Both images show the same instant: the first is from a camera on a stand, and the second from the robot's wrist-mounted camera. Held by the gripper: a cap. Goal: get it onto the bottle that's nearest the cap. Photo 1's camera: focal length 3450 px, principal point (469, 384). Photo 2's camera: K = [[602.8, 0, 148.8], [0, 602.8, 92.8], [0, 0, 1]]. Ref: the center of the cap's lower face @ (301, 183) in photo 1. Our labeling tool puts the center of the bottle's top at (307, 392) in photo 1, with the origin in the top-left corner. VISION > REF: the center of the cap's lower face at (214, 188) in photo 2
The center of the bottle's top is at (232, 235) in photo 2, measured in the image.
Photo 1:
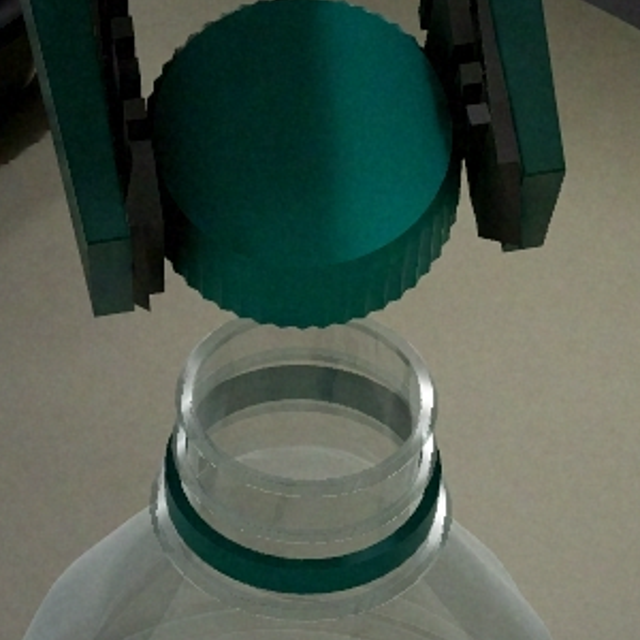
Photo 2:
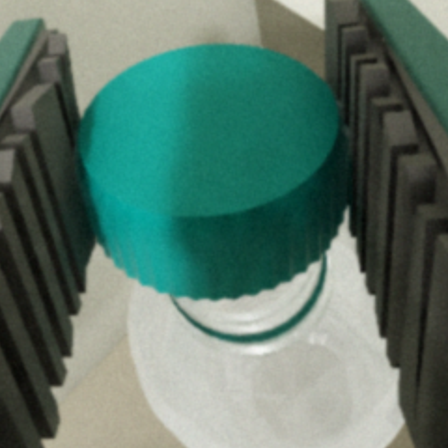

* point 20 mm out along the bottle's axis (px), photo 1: (315, 257)
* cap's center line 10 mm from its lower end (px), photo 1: (302, 139)
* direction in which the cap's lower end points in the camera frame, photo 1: [-0.06, 0.38, 0.92]
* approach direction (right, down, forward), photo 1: [-0.07, 0.69, 0.72]
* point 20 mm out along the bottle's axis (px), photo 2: (212, 192)
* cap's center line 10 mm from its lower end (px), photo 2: (205, 129)
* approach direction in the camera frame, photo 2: [0.25, 0.50, 0.83]
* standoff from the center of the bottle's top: 28 mm
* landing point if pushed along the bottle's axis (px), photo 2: (241, 251)
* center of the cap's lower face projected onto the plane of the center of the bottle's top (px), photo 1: (291, 375)

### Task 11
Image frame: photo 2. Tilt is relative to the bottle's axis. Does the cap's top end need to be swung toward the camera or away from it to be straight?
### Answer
The top end needs to be swung toward the camera.

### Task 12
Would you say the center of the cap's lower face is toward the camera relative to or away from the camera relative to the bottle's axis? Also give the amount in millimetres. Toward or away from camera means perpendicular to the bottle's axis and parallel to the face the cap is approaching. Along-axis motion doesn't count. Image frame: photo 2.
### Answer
toward, 3 mm

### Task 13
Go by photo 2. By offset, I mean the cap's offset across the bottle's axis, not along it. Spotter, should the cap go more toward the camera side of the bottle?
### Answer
No

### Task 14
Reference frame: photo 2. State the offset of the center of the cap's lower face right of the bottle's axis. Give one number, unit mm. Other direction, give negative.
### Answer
0

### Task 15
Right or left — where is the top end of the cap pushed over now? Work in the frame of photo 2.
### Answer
It is pushed over to the right.

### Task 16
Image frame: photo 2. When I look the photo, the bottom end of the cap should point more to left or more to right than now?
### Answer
right

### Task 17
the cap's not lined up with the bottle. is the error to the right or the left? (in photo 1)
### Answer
to the left

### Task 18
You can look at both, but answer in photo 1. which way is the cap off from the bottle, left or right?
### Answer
left

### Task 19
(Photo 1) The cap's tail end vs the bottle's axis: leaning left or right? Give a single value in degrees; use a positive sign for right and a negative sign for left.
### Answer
-1
